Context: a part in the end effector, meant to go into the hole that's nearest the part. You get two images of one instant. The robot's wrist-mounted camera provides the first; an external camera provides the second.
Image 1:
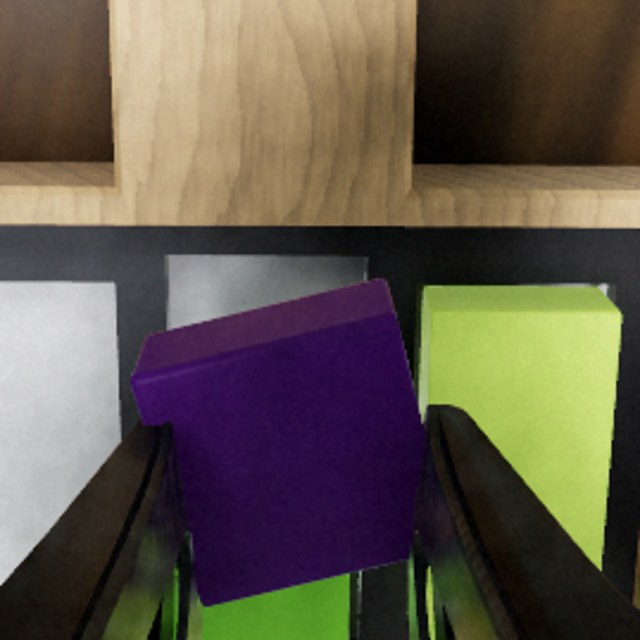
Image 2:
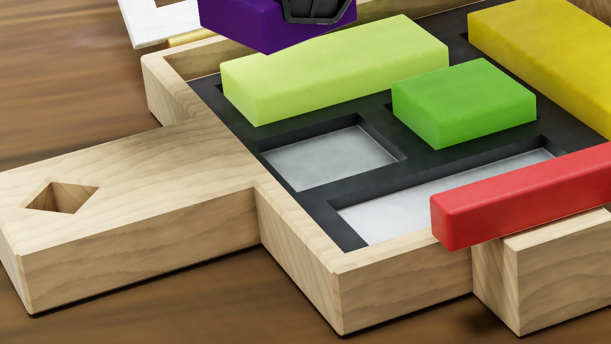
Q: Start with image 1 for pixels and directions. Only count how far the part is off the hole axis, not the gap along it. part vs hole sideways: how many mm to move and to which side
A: 4.2 mm, left
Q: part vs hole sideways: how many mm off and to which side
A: 4.2 mm, right
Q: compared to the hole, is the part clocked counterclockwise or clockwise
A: counterclockwise
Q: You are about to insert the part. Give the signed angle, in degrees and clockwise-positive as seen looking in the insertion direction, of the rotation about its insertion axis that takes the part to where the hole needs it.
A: +15°
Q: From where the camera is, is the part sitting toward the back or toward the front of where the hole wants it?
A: front
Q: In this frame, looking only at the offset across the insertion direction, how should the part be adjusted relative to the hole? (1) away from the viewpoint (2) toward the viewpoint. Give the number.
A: 1
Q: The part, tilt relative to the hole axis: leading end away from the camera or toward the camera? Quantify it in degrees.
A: toward, 1°
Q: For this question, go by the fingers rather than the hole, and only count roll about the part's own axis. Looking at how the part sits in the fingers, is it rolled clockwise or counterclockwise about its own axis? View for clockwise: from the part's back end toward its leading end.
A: counterclockwise
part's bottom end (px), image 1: x=294, y=414
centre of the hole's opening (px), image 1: x=266, y=350
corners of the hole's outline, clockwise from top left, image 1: x=163, y=254, x=368, y=255, x=364, y=441, x=168, y=441
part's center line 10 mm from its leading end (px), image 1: x=295, y=462
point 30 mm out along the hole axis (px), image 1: x=256, y=454
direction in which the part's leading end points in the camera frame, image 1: [-0.03, -0.22, 0.98]
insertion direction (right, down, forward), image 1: [-0.02, -0.21, 0.98]
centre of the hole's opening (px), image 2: x=328, y=150
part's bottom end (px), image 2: x=278, y=24
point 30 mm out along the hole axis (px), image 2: x=316, y=39
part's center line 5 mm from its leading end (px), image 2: x=276, y=4
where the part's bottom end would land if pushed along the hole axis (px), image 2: x=293, y=151
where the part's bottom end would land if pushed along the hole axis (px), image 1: x=297, y=303
